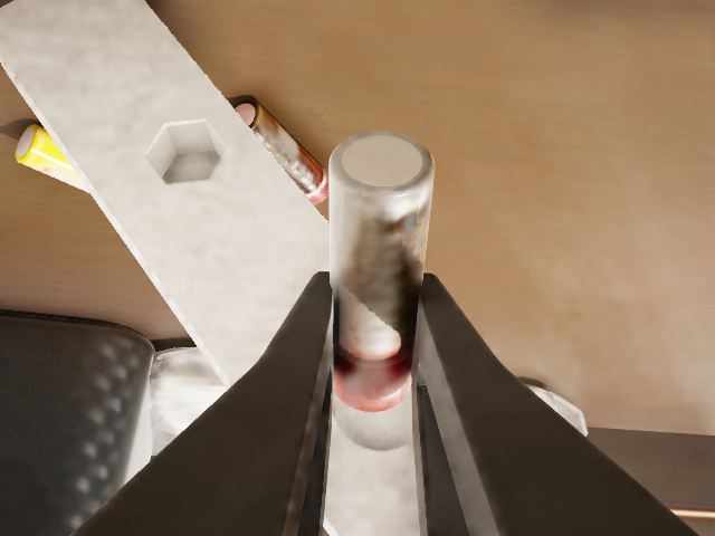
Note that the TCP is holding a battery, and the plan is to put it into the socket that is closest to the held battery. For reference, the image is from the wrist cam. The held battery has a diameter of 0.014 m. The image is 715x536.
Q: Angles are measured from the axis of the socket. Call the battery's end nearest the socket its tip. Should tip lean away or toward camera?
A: away

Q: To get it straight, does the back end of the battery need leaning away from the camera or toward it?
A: Toward the camera

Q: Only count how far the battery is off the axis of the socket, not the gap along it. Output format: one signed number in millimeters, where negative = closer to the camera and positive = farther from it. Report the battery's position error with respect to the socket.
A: -1.6

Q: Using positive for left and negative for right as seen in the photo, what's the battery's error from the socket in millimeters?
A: +2.0 mm
